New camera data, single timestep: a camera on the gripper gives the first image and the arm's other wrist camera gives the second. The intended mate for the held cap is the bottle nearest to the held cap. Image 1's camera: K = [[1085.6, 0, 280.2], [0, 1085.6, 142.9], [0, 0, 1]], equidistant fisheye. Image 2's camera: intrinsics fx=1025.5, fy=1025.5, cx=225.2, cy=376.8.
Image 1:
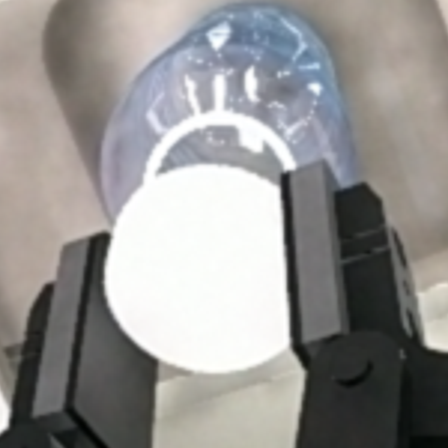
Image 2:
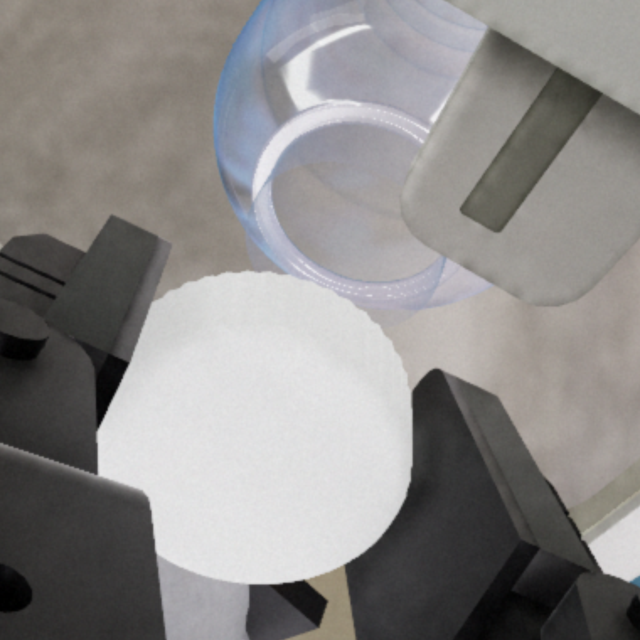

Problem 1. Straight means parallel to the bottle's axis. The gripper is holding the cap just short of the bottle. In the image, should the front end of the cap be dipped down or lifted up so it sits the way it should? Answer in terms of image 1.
down

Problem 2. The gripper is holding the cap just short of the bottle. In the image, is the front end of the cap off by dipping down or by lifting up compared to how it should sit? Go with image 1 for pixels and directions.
up

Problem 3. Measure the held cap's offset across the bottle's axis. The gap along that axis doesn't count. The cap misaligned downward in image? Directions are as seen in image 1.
Yes

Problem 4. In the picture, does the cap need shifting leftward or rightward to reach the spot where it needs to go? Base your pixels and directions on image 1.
It needs shifting leftward.

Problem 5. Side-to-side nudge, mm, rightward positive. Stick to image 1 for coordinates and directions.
-1.8 mm

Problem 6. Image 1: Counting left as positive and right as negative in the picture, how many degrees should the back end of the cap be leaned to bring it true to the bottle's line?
-1.5°
